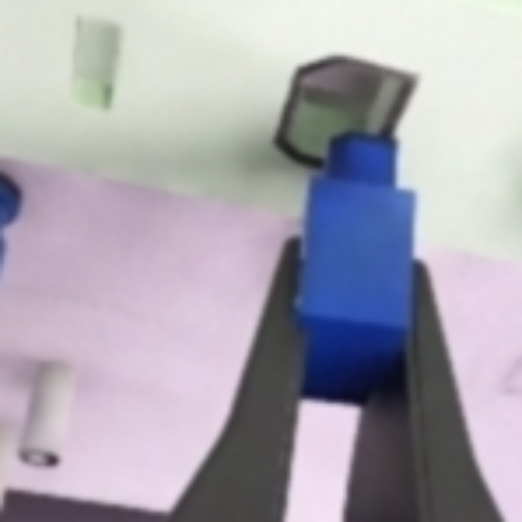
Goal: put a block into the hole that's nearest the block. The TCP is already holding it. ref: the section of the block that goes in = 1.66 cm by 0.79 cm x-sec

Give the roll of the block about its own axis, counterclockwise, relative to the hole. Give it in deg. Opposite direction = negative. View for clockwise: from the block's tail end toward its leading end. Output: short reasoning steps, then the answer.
Across its leading end, its midline runs from [322, 168] to [386, 177]
Matched to the hole, that would run from [323, 166] to [385, 179]
So it's rolled about 6° counterclockwise
Answer: 6
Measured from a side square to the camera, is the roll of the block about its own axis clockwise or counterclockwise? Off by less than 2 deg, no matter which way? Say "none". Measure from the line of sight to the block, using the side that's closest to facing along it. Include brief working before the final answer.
Across its leading end, its midline runs from [322, 168] to [386, 177]
Square to the camera, that would run from [322, 170] to [387, 175]
So it's rolled about 6° clockwise
Answer: Clockwise
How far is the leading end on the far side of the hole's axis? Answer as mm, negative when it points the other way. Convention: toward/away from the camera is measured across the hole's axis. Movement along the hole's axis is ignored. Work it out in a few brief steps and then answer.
Leading end at [354, 173], hole at [340, 118]
Gap along the axis ≈ 4.3 mm
Pushed straight in, it lands at [357, 145]
Its miss has a component of 24.1 px farther from the camera
Scale that way ≈ 4.83 px/mm
Offset = 24.1 / 4.83 = 5.0 mm
Answer: 5.0
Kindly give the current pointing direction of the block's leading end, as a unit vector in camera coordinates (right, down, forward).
[0.04, -0.87, 0.49]
